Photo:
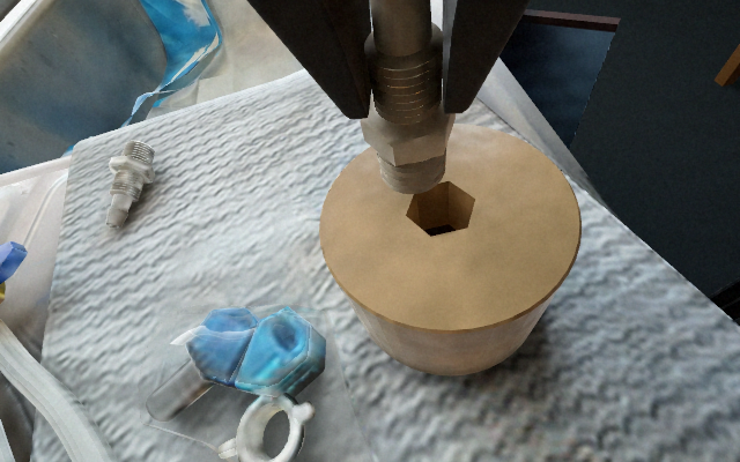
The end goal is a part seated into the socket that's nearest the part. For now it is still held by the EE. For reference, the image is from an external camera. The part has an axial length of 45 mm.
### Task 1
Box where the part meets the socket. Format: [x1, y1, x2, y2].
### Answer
[240, 0, 620, 380]
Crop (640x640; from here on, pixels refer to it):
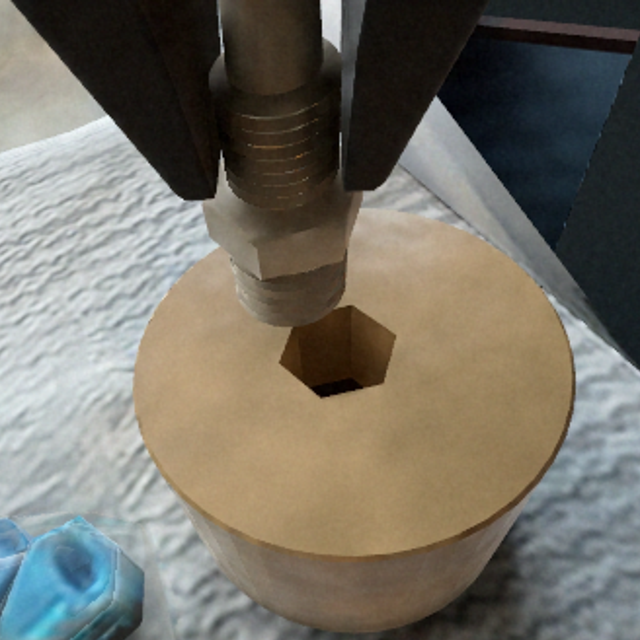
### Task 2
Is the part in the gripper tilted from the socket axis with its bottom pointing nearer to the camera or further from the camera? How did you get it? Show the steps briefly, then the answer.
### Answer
Bottom at [290, 284]
30 mm back along its center line: [273, 53]
If it were straight, that would be at [261, 31]
The difference has a component of 21.1 px nearer to the camera
At about 6.39 px/mm, that's 21.1 / 6.39 = 3.3 mm
Its top leans asin(3.3 / 30) = 6° that way, so its bottom points further from the camera
=> Further
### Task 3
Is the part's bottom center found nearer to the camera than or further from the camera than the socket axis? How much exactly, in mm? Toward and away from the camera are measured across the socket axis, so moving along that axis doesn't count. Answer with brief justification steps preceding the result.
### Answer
Bottom at [290, 284], socket at [337, 349]
Gap along the axis ≈ 16.9 mm
Pushed straight in, it lands at [299, 363]
Its miss has a component of 11.6 px nearer to the camera
Scale that way ≈ 5.47 px/mm
Offset = 11.6 / 5.47 = 2.1 mm
=> Nearer, 2.1 mm
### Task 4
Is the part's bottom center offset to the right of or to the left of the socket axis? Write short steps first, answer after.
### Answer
Bottom at [290, 284], socket at [337, 349]
Gap along the axis ≈ 16.9 mm
Pushed straight in, it lands at [299, 363]
Its miss has a component of 38.5 px to the left
Scale that way ≈ 6.89 px/mm
Offset = 38.5 / 6.89 = 5.6 mm
=> Left
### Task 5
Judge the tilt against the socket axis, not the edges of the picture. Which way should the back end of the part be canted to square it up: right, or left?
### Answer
It should be canted left.
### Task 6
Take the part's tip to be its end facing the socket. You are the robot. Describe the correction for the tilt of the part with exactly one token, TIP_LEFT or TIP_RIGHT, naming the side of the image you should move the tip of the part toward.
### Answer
TIP_RIGHT
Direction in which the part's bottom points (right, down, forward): [0.15, 0.45, 0.88]
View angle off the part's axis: 37°
